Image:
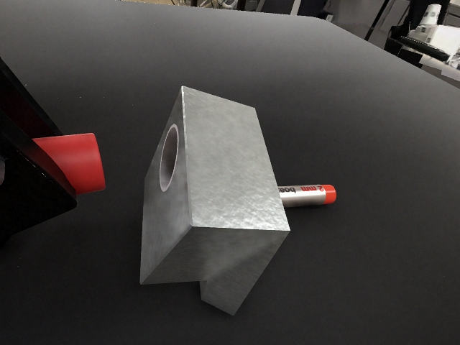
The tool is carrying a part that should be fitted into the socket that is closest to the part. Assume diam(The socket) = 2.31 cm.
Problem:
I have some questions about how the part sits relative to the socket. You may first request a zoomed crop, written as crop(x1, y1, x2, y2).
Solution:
crop(0, 30, 200, 230)
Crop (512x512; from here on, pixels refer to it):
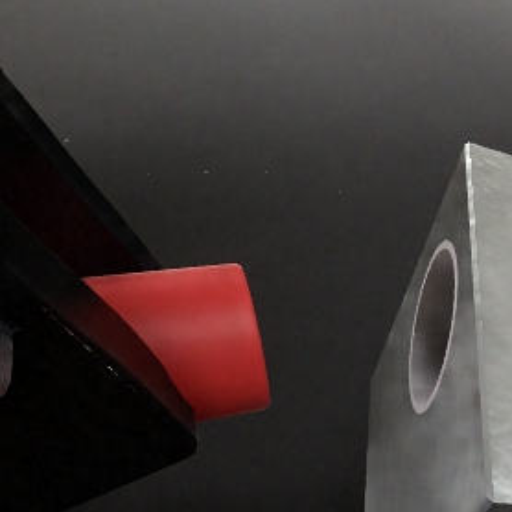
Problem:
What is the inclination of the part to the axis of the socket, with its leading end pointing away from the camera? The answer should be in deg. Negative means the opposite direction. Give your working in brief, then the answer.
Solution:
If it were straight, the part would be seen about 91° from end-on
It's seen about 86° from end-on
Its back end leans 91 - 86 = 5° nearer to the camera, so its leading end points further from the camera
So: 5
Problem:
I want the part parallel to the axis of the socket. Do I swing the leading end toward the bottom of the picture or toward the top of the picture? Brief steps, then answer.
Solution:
Leading end at (254, 336)
10 mm back along its center line: (163, 349)
If it were straight, that would be at (163, 323)
The difference has a component of 25.6 px toward the bottom of the picture
At about 8.13 px/mm, that's 25.6 / 8.13 = 3.1 mm
Its back end leans asin(3.1 / 10) = 18° that way, so its leading end points toward the top of the picture
So: Down
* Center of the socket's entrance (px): (430, 326)
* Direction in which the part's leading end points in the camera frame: [0.84, -0.18, 0.51]
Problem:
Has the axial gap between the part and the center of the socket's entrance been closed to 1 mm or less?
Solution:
No
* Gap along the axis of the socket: 22.5 mm
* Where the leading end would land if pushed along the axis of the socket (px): (425, 361)
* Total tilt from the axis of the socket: 19°
